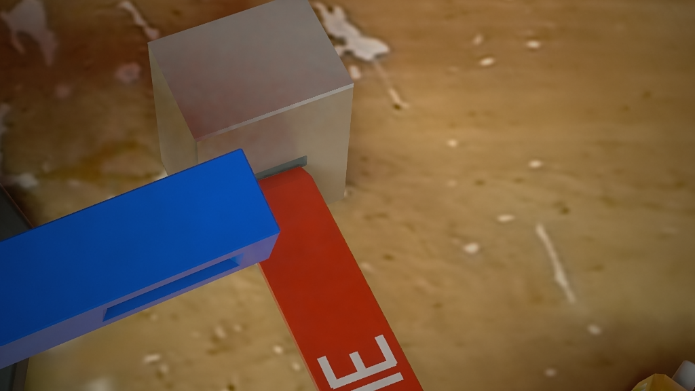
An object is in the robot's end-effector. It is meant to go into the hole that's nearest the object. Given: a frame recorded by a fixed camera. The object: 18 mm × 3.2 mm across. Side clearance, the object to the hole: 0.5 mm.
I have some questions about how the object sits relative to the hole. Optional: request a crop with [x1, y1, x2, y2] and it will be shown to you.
[110, 1, 500, 391]
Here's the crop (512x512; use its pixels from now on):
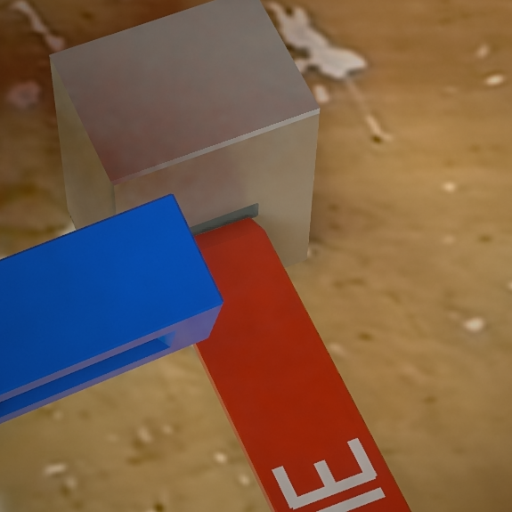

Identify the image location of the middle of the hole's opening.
(204, 228)

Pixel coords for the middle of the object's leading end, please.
(203, 234)

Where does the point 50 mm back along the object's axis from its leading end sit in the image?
(326, 483)

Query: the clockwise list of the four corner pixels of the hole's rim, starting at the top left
(149, 241), (258, 202), (258, 216), (150, 255)

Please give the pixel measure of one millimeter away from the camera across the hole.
3.0

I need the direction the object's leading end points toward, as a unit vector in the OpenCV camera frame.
[-0.39, -0.73, 0.56]

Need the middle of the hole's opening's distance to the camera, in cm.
30.5 cm

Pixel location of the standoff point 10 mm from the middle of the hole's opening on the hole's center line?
(229, 278)

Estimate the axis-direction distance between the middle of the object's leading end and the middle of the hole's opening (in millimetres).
0.7 mm

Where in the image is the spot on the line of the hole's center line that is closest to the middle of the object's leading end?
(206, 232)

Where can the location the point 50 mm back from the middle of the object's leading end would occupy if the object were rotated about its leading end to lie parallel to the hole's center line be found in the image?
(335, 497)

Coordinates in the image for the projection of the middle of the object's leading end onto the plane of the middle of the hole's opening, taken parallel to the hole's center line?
(201, 231)

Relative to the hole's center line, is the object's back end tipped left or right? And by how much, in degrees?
0°

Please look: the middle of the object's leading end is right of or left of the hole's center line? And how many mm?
Left, 0.6 mm

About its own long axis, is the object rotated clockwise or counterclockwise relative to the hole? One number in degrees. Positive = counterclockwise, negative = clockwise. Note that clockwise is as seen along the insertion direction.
1

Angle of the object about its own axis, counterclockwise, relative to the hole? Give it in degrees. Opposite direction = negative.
1

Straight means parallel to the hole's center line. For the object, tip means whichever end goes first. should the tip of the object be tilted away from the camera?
no

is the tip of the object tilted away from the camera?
yes
